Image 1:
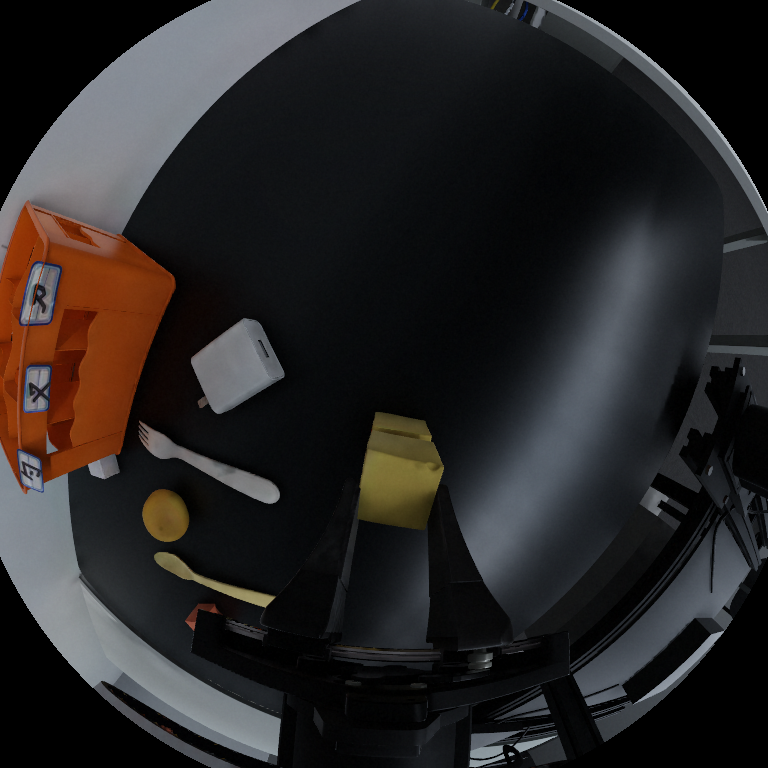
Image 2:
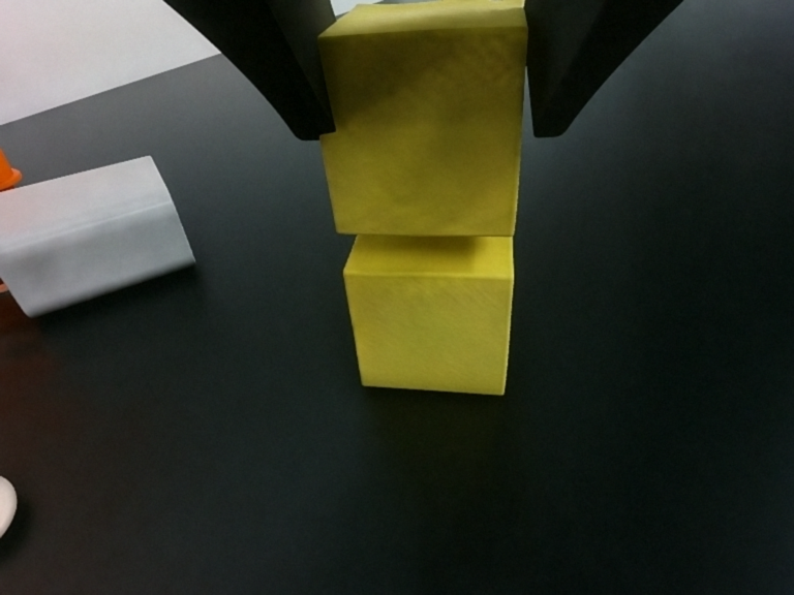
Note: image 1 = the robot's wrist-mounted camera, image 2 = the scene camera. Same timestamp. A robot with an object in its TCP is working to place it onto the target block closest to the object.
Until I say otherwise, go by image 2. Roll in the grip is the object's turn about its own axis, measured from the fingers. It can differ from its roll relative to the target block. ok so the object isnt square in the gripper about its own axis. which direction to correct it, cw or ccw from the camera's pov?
ccw
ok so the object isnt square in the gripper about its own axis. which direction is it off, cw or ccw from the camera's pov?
cw
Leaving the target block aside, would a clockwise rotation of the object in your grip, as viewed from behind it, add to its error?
Yes
